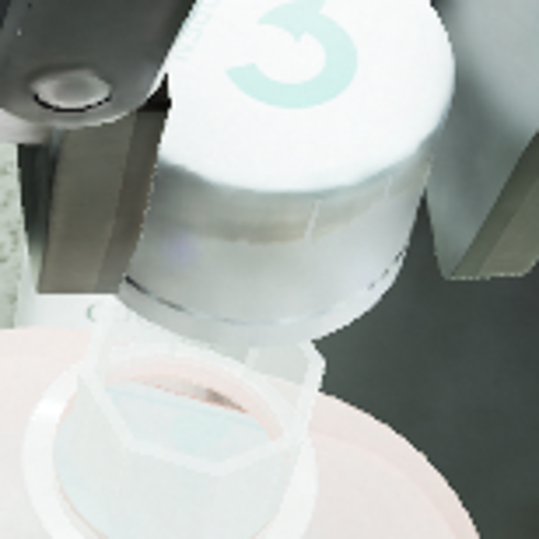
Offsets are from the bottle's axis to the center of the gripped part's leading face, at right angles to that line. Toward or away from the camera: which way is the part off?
Away from the camera
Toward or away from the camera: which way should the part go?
Toward the camera
